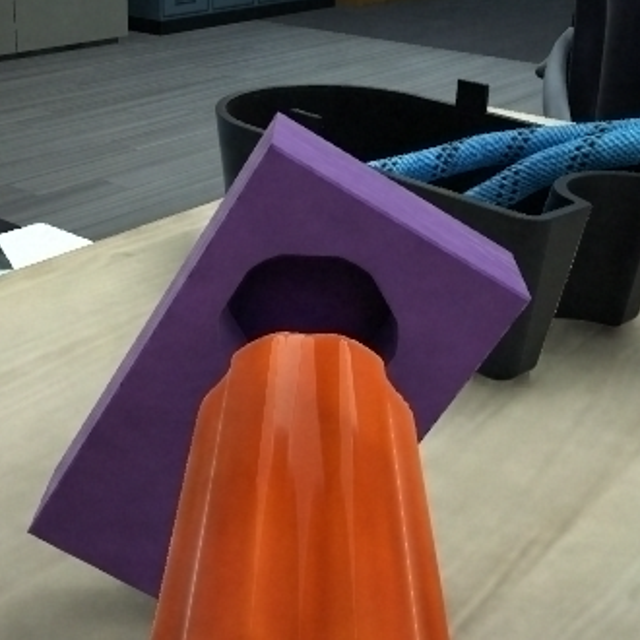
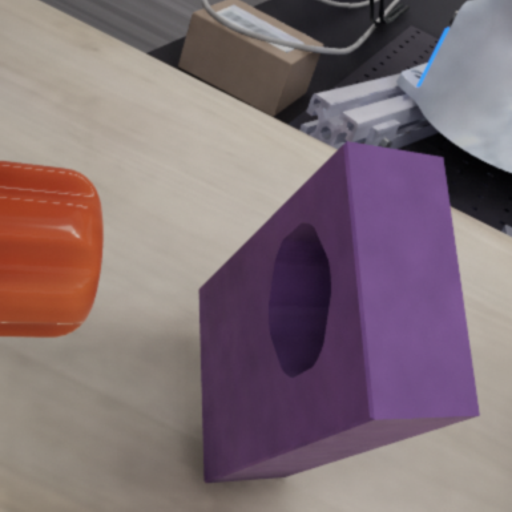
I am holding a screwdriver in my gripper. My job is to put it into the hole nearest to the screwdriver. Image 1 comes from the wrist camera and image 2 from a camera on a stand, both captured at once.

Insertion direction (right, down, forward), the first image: [0.05, -0.36, 0.93]
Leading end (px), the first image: (305, 410)
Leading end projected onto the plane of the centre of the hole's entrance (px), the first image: (310, 291)

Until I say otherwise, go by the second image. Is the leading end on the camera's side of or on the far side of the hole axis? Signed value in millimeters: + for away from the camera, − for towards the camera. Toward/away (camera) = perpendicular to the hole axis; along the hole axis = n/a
-5.8
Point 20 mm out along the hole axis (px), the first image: (305, 388)
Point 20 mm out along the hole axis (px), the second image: (203, 295)

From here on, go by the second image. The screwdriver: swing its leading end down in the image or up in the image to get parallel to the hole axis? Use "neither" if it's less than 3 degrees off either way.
neither
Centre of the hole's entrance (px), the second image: (297, 299)
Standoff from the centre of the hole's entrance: 42.3 mm
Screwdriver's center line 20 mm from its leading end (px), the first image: (303, 492)
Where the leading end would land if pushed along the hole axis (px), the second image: (310, 269)
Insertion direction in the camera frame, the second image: [0.84, 0.08, 0.53]
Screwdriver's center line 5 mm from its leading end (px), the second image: (61, 252)
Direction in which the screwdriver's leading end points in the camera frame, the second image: [0.84, 0.08, 0.54]
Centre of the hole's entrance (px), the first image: (307, 334)
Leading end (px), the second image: (91, 254)

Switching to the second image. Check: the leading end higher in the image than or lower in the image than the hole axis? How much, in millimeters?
6.3 mm higher

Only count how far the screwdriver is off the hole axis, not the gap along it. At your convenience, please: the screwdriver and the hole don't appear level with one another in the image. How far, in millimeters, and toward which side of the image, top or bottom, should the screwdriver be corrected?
Toward the bottom, 6.3 mm

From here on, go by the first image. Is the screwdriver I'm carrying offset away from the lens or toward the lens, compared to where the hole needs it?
It's offset toward the lens.

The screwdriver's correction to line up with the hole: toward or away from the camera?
Away
